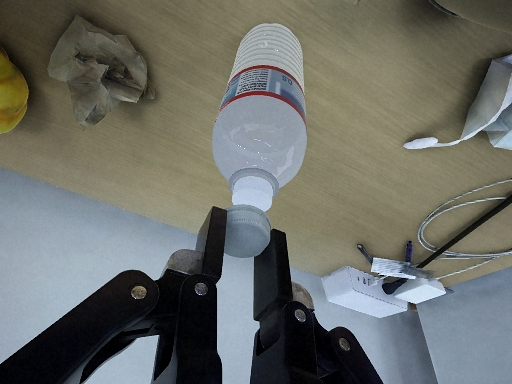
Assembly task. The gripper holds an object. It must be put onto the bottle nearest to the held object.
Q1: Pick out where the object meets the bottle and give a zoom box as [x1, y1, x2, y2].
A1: [190, 140, 300, 250]
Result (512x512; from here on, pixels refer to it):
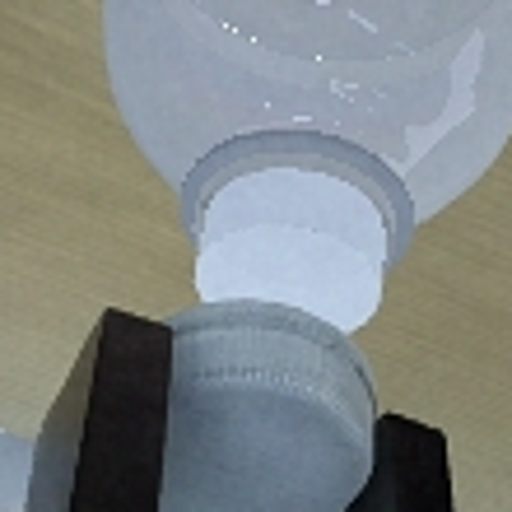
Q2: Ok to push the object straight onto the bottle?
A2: No. Tilt the object's rear end 3.4° to the left and 10.1° away from the viewer, pivoting on its leading end. Move the object 2.9 mm to the right. Then push it straight on.
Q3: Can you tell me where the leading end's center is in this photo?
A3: [247, 393]
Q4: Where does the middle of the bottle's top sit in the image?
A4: [287, 287]
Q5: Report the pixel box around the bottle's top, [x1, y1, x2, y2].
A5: [194, 226, 380, 343]
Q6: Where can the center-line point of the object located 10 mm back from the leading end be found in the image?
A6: [243, 463]
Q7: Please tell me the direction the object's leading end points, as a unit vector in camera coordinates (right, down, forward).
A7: [0.01, -0.63, 0.77]
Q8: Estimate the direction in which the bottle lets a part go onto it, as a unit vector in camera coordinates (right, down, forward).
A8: [0.09, -0.75, 0.65]
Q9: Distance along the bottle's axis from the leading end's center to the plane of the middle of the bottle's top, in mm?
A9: 16.0 mm
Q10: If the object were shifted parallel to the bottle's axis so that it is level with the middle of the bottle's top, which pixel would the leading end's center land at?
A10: [263, 281]
